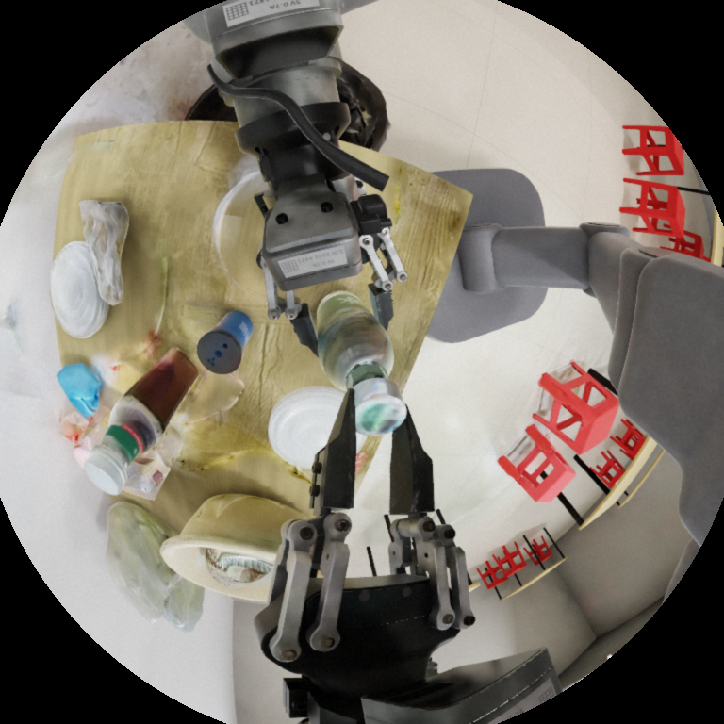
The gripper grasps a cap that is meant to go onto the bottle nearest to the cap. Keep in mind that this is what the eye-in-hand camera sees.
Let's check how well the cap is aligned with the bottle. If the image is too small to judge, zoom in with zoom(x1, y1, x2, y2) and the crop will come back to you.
zoom(320, 340, 430, 450)
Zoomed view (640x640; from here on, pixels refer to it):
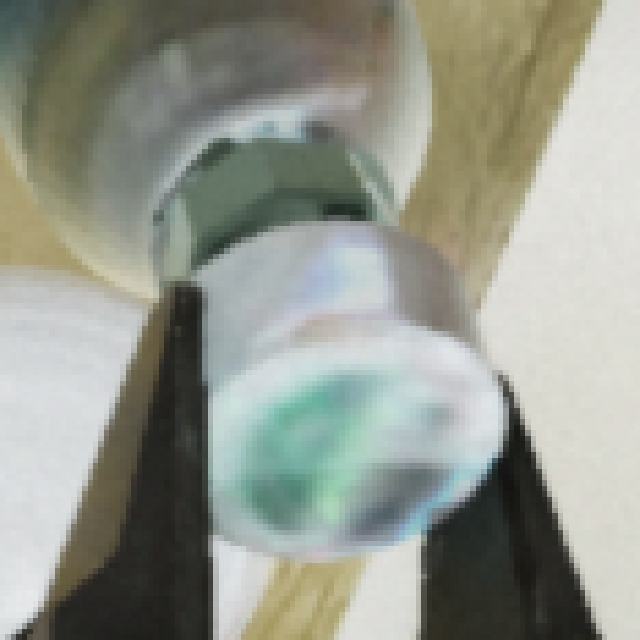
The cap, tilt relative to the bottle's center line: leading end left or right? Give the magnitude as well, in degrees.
right, 6.9°
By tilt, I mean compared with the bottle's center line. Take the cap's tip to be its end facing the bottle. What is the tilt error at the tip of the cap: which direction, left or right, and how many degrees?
Right, 6.9°
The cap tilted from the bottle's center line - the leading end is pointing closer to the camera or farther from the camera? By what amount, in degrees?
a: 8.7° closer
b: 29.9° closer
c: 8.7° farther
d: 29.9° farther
a
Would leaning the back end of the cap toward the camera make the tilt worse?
No
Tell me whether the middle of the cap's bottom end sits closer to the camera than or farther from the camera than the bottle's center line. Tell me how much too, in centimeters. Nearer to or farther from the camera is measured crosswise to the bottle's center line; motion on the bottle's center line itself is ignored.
closer, 0.31 cm
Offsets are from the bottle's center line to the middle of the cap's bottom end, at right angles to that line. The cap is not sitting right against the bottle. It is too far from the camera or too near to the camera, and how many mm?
Too near to the camera, by 3.1 mm.
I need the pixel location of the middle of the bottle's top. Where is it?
[299, 293]
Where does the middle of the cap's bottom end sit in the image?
[316, 342]
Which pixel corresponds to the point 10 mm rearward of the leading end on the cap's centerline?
[332, 421]
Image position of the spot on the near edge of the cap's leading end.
[266, 225]
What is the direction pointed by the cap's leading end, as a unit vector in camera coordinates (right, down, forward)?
[-0.11, -0.59, 0.80]
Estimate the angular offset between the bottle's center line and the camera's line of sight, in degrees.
34.2°
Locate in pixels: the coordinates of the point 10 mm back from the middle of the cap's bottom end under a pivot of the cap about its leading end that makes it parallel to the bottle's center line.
[340, 405]
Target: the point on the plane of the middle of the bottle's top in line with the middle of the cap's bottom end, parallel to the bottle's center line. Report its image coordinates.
[287, 270]
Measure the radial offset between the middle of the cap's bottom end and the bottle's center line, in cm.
0.31 cm
